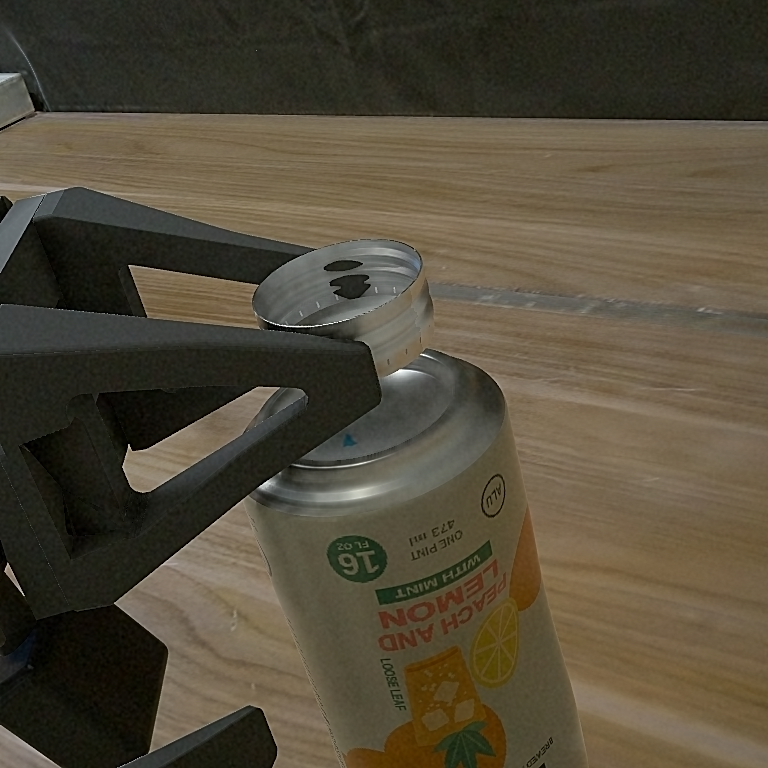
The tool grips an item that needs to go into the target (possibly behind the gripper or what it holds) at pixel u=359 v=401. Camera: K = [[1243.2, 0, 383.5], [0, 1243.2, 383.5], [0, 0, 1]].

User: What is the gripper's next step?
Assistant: Move the item 3 mm to the left. Then push it straight in.
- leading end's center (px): (355, 345)
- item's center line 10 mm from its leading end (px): (344, 307)
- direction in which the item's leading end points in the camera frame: [0.23, 0.83, 0.51]
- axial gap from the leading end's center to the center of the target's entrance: 15 mm
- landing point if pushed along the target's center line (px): (371, 400)
